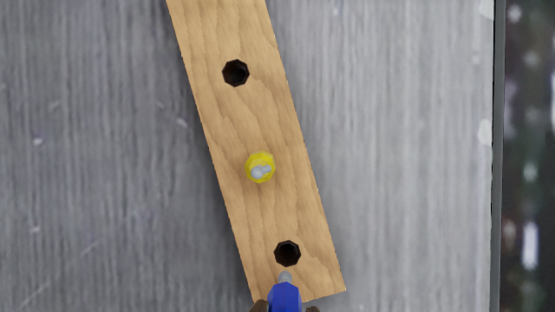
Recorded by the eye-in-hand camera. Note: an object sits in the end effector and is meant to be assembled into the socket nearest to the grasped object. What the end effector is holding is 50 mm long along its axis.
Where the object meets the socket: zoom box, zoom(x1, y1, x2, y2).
zoom(230, 192, 350, 312)
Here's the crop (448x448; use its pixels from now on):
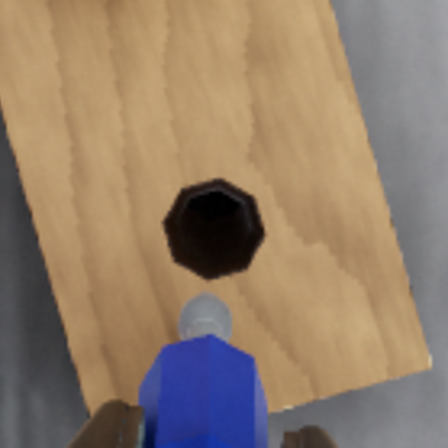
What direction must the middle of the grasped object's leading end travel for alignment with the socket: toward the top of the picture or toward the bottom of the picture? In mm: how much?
2.0 mm up
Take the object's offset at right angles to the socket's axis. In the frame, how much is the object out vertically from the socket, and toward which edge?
2.0 mm, toward the bottom edge
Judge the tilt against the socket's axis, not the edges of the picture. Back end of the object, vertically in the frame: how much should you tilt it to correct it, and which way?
8.1°, up
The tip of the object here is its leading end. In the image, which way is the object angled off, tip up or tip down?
Tip up
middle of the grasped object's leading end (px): (206, 299)
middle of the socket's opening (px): (214, 229)
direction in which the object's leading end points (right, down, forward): [0.03, -0.20, 0.98]
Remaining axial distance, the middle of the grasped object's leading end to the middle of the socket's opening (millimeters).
Unclear when looking along the axis: probably 5 to 25 mm. A side view would settle it.
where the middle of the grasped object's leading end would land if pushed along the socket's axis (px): (206, 251)
